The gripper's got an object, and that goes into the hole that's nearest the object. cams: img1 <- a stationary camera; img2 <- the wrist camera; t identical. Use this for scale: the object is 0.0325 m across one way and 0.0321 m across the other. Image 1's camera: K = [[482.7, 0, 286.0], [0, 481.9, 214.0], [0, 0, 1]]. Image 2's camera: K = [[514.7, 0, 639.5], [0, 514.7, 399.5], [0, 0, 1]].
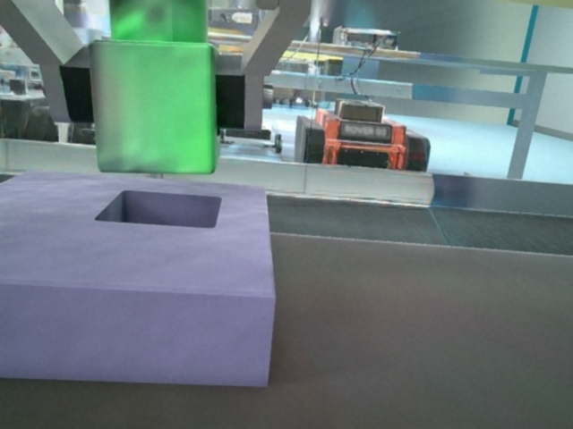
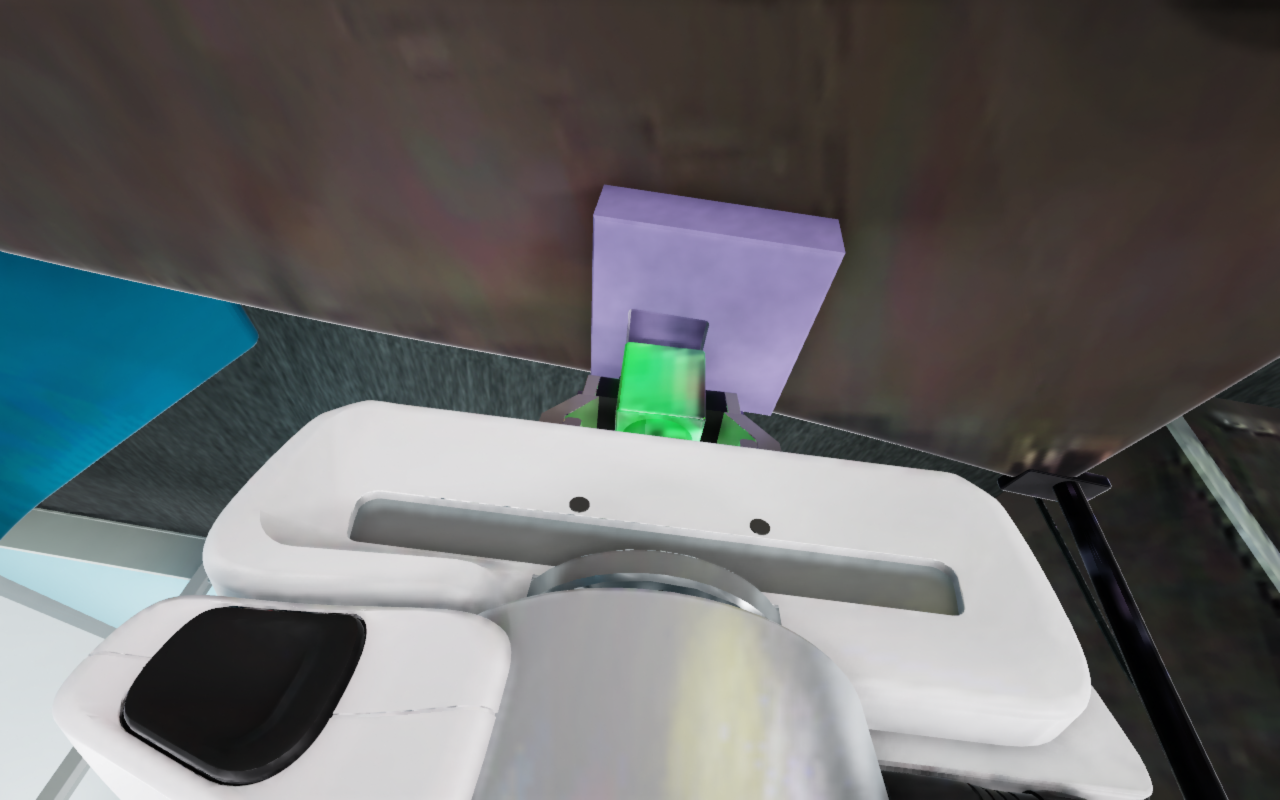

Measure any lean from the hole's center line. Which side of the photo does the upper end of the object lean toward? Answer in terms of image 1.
The left.
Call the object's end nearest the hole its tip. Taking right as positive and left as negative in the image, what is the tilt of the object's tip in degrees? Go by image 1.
3°
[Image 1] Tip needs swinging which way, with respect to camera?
Away from the camera.
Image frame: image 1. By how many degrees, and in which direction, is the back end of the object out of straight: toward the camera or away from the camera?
2°, away from the camera
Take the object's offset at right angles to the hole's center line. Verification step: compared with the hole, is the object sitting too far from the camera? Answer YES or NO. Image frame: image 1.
YES
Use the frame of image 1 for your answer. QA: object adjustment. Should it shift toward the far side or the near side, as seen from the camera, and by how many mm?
Near side, 3 mm
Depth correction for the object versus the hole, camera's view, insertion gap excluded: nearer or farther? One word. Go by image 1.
nearer
